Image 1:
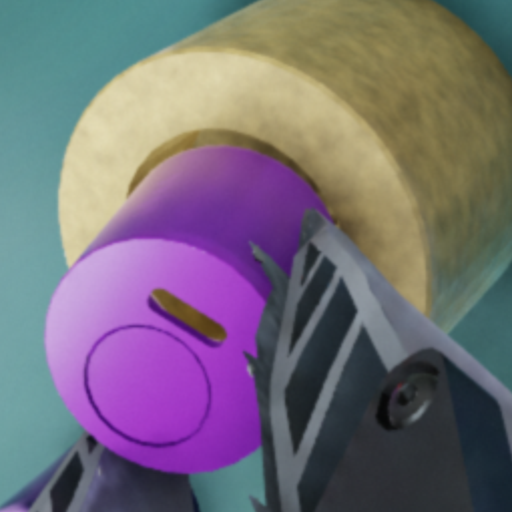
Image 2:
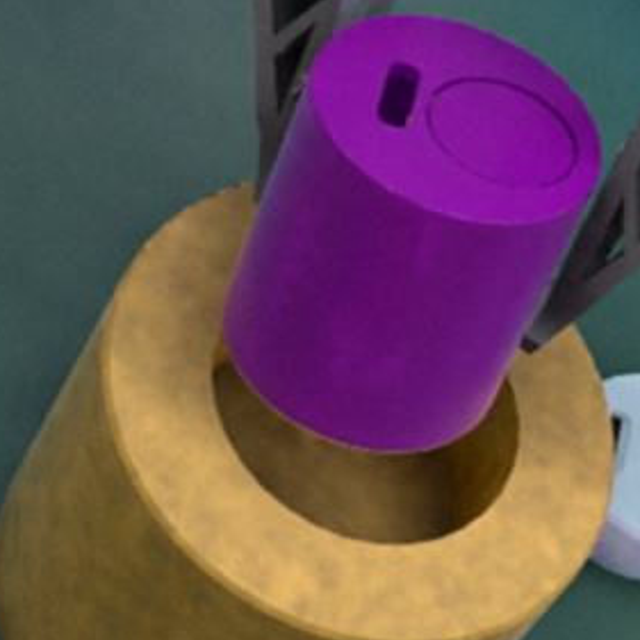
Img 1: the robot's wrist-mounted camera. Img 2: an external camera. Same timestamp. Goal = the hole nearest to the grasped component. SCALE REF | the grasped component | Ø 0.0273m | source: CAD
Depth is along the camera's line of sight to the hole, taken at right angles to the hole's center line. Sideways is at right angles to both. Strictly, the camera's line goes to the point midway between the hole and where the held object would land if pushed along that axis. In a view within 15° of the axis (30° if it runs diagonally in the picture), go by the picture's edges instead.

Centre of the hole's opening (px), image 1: [230, 247]
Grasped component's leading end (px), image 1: [230, 249]
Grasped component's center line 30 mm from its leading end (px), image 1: [163, 357]
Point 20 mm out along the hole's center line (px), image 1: [154, 305]
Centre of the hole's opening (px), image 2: [368, 398]
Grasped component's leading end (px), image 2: [359, 345]
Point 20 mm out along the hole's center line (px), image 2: [443, 290]
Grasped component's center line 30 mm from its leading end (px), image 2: [458, 115]
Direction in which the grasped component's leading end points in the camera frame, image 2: [-0.34, 0.72, 0.61]
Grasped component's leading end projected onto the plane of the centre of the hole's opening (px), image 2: [340, 374]
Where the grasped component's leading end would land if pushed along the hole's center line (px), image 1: [250, 234]

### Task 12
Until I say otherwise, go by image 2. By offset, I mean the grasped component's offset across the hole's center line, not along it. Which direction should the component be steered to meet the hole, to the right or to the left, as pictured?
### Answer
It should be steered to the right.

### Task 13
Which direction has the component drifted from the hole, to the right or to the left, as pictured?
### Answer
It has drifted to the left.

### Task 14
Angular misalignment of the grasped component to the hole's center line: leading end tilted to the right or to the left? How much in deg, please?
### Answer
Right, 8°

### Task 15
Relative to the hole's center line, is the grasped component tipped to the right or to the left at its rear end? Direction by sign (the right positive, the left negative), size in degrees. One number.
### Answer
-8

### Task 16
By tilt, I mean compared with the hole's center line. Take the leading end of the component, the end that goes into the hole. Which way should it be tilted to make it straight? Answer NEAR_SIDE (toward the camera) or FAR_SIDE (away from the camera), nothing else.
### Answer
FAR_SIDE

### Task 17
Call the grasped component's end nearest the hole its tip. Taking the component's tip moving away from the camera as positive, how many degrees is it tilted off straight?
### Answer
-10°

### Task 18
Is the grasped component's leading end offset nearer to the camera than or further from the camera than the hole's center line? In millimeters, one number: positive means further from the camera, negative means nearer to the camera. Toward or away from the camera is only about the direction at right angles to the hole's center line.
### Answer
+0.5
